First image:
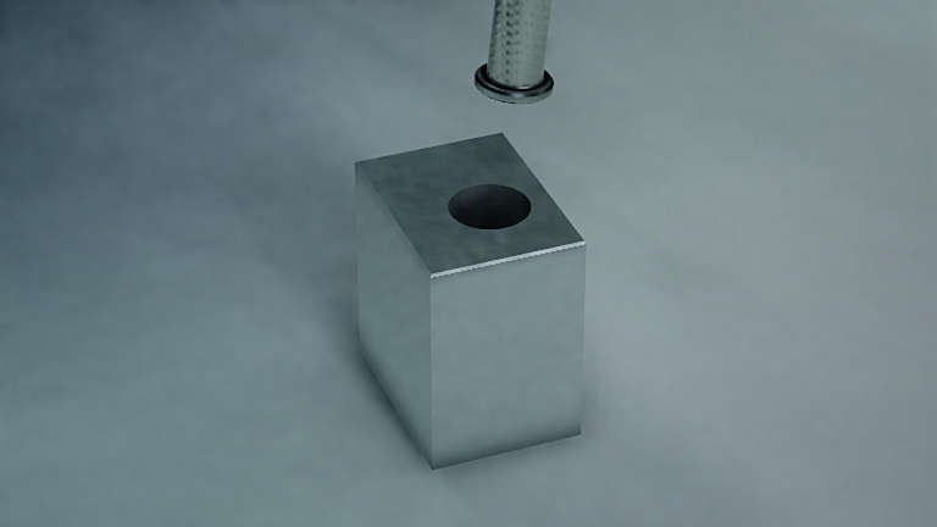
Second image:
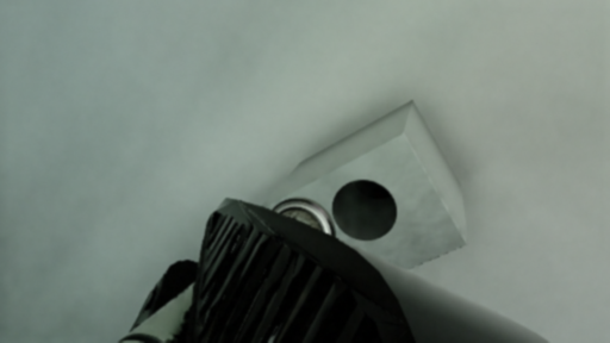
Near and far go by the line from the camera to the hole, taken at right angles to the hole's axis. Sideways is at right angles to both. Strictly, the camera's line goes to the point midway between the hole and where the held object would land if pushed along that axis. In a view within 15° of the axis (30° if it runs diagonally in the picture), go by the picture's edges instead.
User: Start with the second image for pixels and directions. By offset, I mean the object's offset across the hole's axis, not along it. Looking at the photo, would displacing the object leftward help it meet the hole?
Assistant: No
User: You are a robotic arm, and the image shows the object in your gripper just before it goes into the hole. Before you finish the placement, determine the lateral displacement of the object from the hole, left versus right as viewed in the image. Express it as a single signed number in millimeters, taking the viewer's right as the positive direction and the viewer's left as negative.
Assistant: -10.5 mm
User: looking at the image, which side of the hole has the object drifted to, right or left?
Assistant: left
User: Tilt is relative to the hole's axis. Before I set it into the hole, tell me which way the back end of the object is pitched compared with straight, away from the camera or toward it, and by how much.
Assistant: Toward the camera by 3°
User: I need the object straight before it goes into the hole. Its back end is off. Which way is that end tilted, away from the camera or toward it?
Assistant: Toward the camera.
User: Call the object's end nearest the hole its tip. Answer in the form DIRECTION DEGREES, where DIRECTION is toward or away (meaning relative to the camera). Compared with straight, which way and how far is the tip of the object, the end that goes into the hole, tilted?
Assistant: away 3
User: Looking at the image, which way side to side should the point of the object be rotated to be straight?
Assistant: Left
